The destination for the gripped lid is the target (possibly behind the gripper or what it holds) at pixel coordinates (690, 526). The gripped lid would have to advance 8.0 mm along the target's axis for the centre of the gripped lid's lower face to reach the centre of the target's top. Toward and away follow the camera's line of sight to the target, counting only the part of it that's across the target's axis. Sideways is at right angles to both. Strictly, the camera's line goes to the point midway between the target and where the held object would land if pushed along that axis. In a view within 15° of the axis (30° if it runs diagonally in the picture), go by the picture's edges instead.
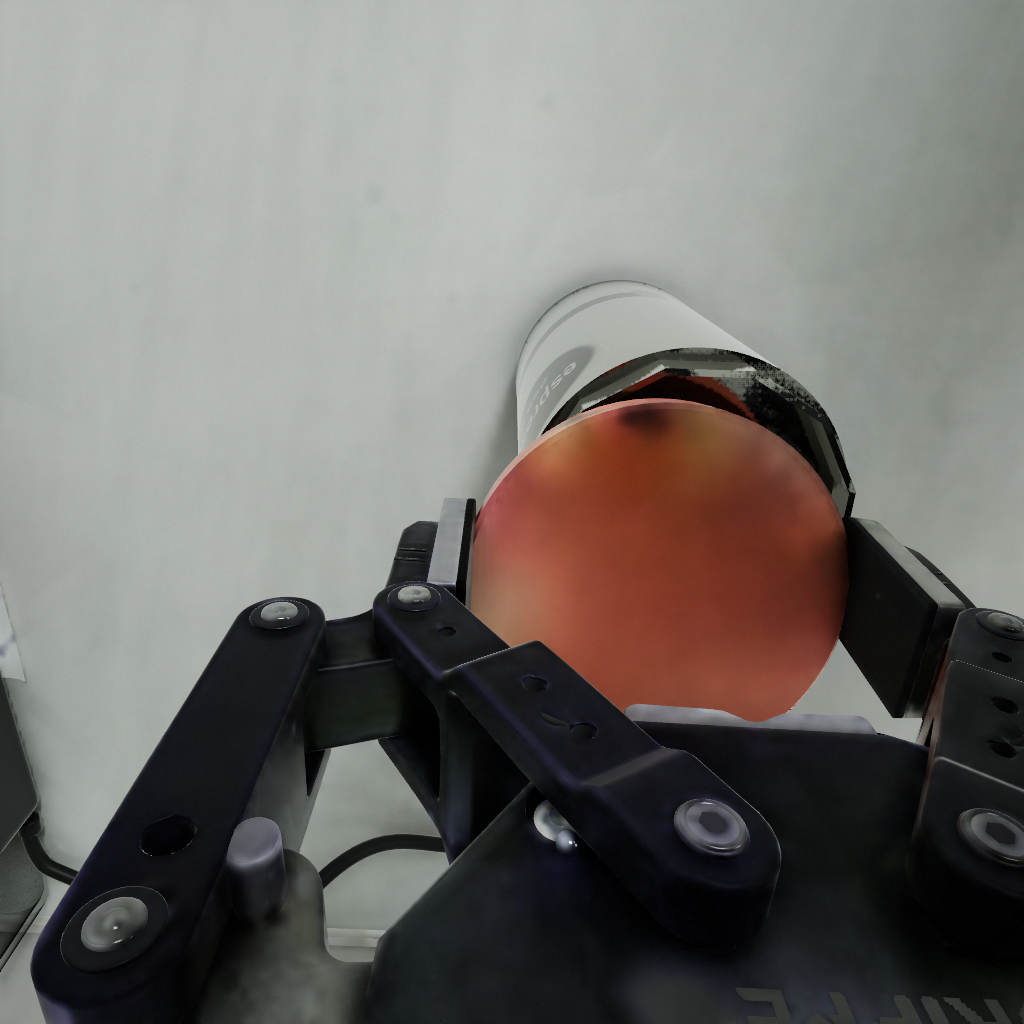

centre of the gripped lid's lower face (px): (646, 580)
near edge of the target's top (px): (631, 382)
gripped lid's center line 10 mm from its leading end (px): (656, 599)
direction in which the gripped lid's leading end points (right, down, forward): [-0.02, -0.28, 0.96]
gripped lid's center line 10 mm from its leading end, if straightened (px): (654, 605)
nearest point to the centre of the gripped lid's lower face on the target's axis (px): (698, 542)
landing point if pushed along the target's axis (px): (640, 563)
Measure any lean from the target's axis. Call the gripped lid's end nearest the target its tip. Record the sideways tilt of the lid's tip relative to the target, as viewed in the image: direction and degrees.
Left, 4°
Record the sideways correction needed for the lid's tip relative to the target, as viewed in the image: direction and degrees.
Right, 4°
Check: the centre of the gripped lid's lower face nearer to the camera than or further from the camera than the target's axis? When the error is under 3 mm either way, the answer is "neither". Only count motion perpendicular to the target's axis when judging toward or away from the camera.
further
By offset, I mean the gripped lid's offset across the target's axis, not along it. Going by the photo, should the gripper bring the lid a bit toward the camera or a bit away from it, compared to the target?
A bit toward the camera, 3.7 mm.
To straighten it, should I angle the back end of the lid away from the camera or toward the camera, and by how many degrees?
Away from the camera, 6 degrees
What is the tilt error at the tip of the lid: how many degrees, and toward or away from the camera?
6° away from the camera
